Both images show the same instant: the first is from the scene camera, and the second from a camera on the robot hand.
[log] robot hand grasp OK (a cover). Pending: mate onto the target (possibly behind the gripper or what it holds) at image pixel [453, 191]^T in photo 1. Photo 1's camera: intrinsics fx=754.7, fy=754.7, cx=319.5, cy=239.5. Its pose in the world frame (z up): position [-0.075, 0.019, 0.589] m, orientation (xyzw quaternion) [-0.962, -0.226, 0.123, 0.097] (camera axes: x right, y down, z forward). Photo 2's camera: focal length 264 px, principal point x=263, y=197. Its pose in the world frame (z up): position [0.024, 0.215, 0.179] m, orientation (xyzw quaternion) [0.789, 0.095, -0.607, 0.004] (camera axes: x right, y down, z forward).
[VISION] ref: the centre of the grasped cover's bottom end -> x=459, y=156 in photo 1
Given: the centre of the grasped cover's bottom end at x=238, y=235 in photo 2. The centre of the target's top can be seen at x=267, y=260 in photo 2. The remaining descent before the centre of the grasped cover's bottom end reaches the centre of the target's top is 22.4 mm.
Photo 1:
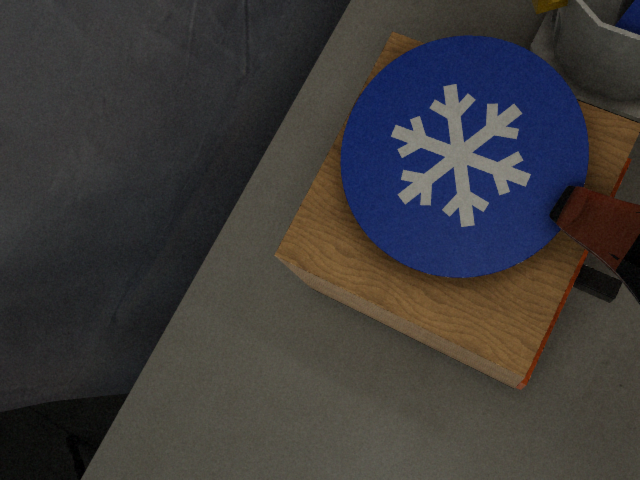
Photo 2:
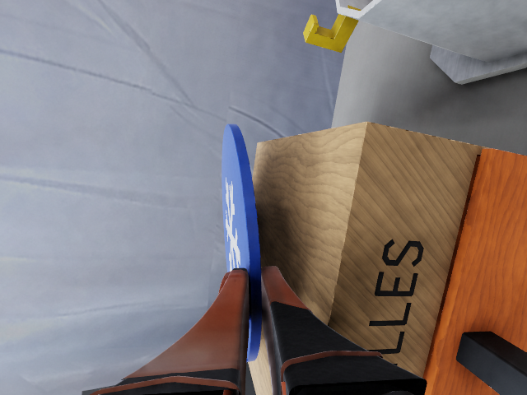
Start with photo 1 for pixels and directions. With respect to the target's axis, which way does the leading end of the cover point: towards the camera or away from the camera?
Away

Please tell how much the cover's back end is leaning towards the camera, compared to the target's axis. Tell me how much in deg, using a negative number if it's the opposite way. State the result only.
8

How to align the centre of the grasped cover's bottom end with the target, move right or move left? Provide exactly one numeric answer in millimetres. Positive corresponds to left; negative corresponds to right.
5.0

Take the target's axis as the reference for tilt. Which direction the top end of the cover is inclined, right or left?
It is inclined to the left.

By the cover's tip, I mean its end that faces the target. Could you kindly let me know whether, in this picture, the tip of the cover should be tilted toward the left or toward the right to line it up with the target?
The tip should be tilted toward the left.

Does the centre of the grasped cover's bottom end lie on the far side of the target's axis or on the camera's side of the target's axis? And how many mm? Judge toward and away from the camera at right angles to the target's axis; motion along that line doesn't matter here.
Far side, 15.1 mm
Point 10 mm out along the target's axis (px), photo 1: x=453, y=186
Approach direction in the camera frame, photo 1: [0.19, 0.24, 0.95]
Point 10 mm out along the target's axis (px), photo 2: x=253, y=259
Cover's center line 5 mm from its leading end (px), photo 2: x=231, y=236
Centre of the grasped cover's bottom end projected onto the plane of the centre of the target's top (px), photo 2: x=269, y=238
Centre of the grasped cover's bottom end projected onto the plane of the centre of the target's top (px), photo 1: x=460, y=168
